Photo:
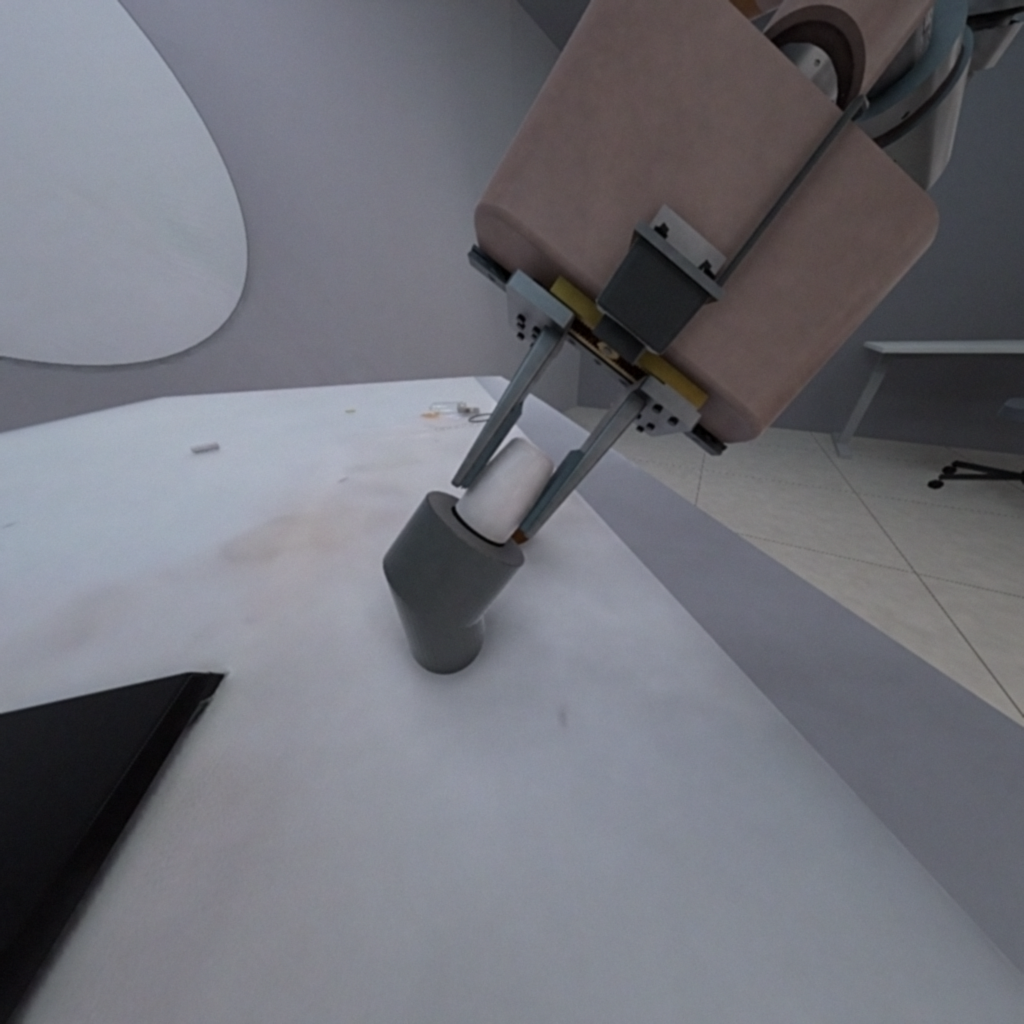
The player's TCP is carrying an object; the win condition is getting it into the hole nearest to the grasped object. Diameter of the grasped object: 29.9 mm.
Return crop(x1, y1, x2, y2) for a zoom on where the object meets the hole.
crop(420, 440, 590, 610)
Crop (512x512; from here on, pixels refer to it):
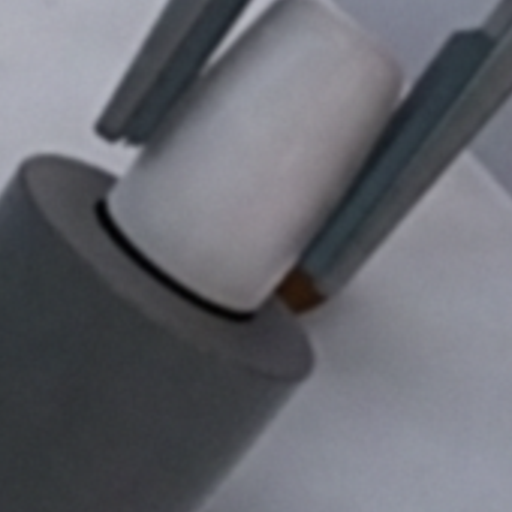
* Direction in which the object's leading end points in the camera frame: [-0.61, 0.77, 0.20]
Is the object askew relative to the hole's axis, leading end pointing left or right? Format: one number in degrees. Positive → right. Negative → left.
-1
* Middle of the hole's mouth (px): (176, 259)
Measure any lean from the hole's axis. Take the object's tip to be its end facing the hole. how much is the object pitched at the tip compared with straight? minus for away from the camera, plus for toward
-2°
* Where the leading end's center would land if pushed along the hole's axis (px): (179, 256)
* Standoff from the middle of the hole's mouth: 0.12 cm
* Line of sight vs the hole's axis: 74°
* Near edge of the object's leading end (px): (166, 274)
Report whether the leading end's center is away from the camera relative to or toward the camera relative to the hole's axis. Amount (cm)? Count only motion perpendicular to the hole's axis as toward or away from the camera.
Away, 0.22 cm
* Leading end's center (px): (183, 250)
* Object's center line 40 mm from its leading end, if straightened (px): (336, 46)
